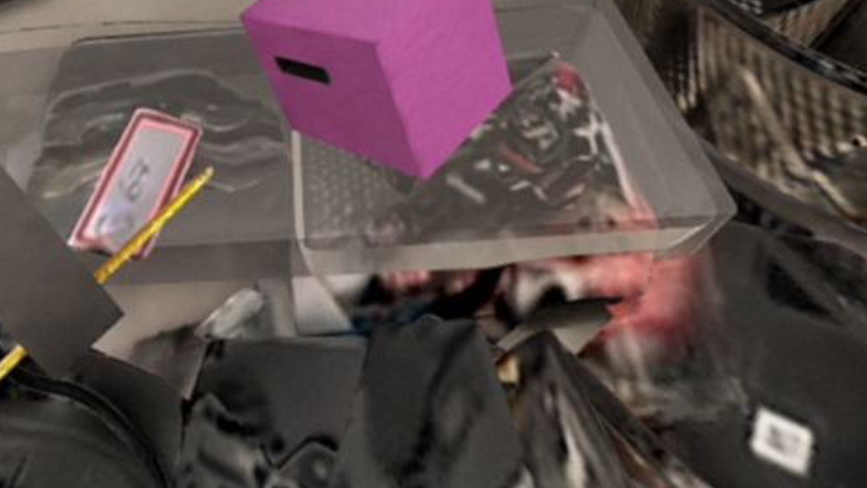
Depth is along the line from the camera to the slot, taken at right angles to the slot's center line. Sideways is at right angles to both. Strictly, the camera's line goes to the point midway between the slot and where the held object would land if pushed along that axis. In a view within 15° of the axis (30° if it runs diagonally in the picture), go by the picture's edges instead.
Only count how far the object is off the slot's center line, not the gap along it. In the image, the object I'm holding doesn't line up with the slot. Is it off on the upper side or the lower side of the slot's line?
lower

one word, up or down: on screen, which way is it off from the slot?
down

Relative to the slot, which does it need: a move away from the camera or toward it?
toward
